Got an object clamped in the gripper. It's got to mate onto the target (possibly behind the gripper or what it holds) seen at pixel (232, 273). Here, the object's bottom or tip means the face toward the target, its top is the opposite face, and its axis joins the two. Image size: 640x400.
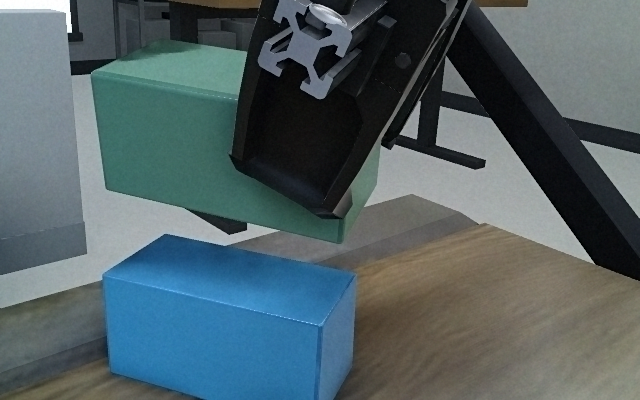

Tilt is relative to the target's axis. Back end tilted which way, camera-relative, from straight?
Toward the camera.

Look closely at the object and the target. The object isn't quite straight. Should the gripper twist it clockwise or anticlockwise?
clockwise

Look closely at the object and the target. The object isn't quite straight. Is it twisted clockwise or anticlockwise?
anticlockwise

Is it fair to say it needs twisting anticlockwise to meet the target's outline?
No

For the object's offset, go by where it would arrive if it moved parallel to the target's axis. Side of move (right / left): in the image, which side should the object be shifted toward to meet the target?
Left
